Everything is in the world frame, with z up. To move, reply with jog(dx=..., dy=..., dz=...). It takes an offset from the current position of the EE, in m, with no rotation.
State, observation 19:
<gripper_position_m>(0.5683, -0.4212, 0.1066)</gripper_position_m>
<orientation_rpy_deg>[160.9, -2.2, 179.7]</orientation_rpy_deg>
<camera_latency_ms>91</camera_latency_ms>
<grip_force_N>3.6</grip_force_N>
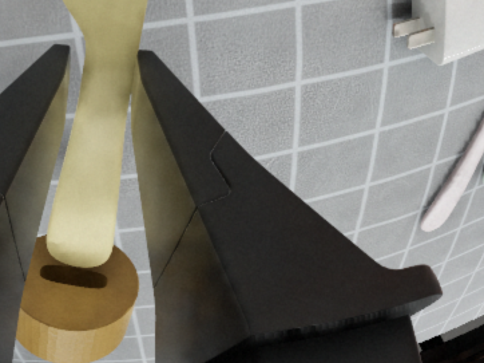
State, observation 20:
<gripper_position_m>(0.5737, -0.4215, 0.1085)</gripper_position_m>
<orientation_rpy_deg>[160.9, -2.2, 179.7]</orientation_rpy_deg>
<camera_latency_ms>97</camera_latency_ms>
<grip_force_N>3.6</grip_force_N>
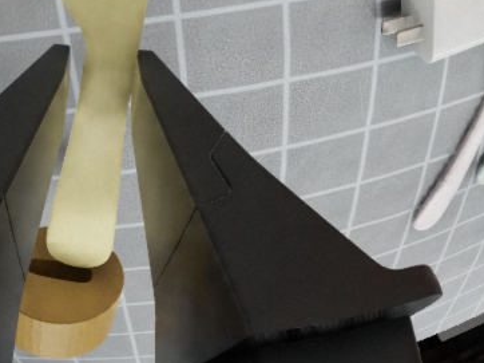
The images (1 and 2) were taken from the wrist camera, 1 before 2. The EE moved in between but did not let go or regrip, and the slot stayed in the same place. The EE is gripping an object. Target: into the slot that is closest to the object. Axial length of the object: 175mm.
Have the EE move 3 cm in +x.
jog(dx=0.0300, dy=0.0000, dz=0.0000)
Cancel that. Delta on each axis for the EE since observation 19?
(0.0054, -0.0003, 0.0019)
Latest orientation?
[160.9, -2.2, 179.7]
